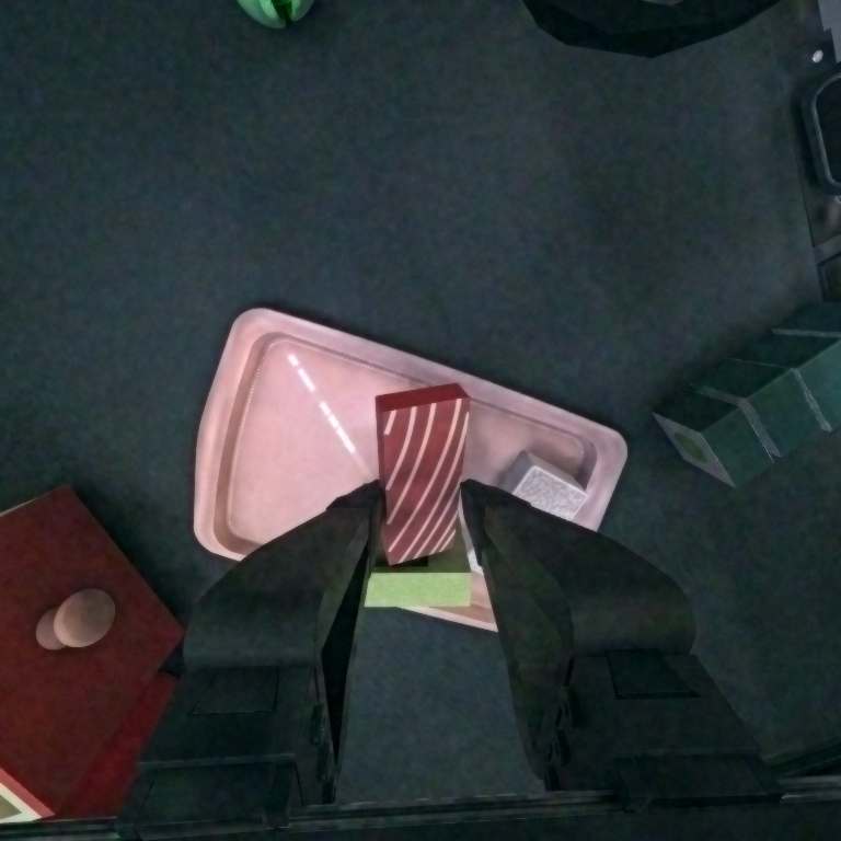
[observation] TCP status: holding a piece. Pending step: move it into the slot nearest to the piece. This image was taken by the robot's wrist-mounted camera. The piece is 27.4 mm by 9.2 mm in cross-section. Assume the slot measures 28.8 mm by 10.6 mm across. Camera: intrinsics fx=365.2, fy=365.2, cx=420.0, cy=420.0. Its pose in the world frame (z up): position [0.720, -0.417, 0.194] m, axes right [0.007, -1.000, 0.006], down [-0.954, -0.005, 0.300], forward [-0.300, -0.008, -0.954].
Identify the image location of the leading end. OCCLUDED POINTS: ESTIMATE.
(418, 548)
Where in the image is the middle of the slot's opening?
(393, 558)
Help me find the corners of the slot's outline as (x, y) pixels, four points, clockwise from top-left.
(359, 549), (427, 549), (428, 566), (355, 567)
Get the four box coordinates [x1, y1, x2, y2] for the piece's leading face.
[383, 530, 453, 567]
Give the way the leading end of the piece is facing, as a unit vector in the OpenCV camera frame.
[-0.02, 0.82, 0.57]
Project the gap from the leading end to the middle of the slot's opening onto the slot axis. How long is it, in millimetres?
3.3 mm
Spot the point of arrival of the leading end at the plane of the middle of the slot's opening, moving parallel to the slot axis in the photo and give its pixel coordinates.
(418, 554)
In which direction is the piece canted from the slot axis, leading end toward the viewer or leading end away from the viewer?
Away
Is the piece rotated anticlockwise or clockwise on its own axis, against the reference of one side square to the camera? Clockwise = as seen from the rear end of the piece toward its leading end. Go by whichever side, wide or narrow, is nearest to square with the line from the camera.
Anticlockwise
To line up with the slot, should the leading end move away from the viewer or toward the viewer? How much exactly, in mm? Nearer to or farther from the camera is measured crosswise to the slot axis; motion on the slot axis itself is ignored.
1.7 mm toward
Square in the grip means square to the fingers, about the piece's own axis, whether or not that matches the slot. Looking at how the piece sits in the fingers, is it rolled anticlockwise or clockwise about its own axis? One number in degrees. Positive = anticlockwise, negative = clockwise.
17
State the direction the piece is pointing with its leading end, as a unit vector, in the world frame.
[-0.95, 0.02, -0.30]
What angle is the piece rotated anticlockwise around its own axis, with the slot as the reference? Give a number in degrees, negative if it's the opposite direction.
18
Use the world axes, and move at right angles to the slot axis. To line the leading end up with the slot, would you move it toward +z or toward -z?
+z
